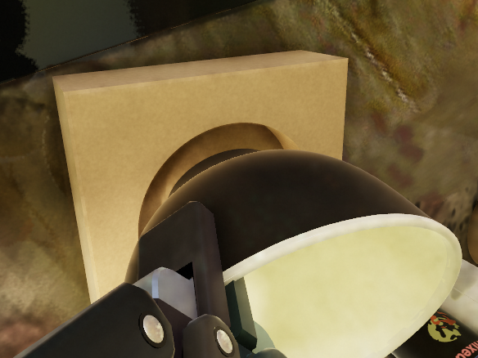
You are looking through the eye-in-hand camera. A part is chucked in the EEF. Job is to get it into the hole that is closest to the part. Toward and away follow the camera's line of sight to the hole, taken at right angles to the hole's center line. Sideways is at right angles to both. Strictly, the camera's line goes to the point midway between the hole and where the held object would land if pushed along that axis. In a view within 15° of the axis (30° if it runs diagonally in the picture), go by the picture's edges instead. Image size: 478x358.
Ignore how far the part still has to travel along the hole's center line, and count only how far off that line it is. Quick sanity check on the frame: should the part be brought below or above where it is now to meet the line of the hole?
Below
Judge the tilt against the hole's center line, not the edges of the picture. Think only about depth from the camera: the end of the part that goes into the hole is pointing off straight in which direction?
Toward the camera
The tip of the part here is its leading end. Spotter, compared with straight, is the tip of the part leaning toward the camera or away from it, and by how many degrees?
Toward the camera, 14.8°
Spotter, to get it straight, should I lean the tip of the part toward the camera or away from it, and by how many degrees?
Away from the camera, 14.8°
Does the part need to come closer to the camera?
No.
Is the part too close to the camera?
Yes.
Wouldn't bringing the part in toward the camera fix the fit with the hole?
No
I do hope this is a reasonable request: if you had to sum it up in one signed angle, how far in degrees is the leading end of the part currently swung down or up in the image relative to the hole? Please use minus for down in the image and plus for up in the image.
+16.7°
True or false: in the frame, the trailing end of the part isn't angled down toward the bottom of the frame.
False
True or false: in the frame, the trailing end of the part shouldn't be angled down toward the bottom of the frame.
True
